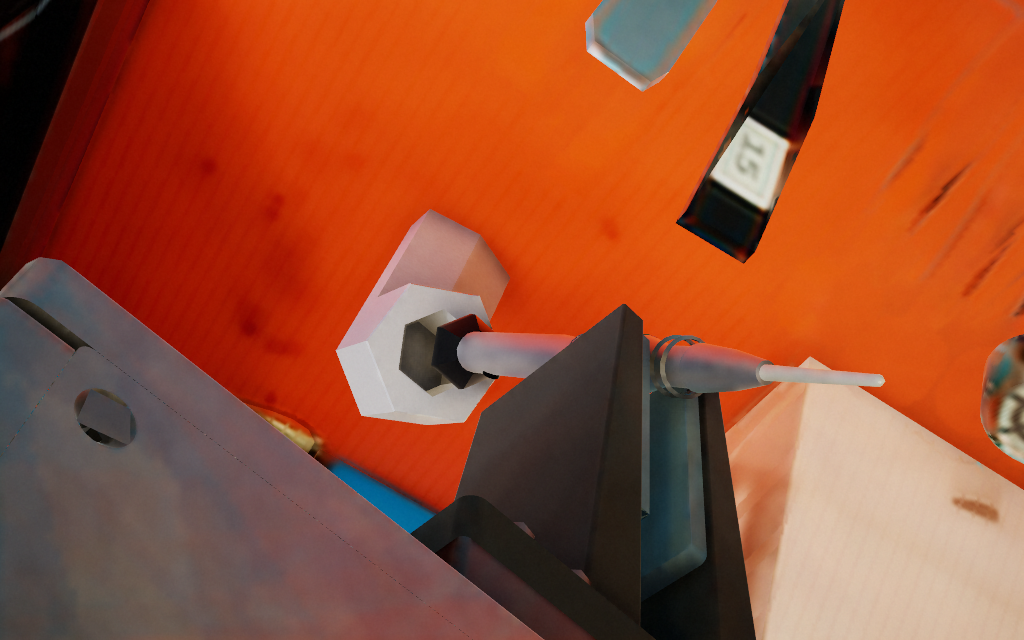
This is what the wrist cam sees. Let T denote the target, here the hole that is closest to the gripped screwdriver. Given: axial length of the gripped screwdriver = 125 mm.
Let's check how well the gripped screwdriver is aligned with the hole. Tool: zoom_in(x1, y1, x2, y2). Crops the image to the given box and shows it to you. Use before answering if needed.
zoom_in(310, 220, 550, 460)
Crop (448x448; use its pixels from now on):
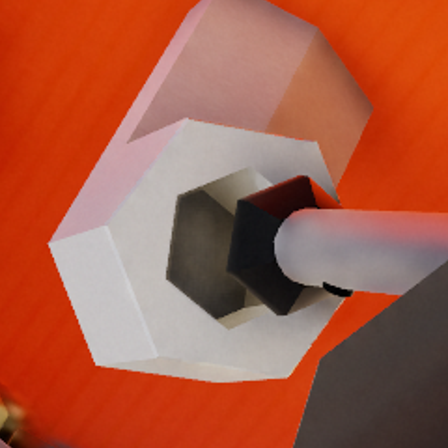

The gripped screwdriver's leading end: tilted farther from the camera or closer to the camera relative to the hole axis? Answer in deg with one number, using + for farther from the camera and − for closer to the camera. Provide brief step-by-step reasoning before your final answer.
Leading end at (285, 245)
30 mm back along its center line: (401, 253)
If it were straight, that would be at (390, 220)
The difference has a component of 3.6 px farther from the camera
At about 9.46 px/mm, that's 3.6 / 9.46 = 0.4 mm
Its back end leans asin(0.4 / 30) = 1° that way, so its leading end points closer to the camera
Answer: -1

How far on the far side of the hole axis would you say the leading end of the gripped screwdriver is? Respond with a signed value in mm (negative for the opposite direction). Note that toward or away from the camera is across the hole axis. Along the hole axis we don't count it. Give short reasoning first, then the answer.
Leading end at (285, 245), hole at (239, 247)
Gap along the axis ≈ 2.5 mm
Pushed straight in, it lands at (277, 246)
Its miss has a component of 37.6 px farther from the camera
Scale that way ≈ 8.58 px/mm
Offset = 37.6 / 8.58 = 4.4 mm
Answer: +4.4

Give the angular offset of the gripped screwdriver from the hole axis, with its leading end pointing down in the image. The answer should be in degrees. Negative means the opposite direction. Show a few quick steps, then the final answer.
Leading end at (285, 245)
30 mm back along its center line: (401, 253)
If it were straight, that would be at (390, 220)
The difference has a component of 34.2 px down in the image
At about 10.28 px/mm, that's 34.2 / 10.28 = 3.3 mm
Its back end leans asin(3.3 / 30) = 6° that way, so its leading end points up in the image
Answer: -6
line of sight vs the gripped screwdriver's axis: 22 deg
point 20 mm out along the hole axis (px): (302, 232)
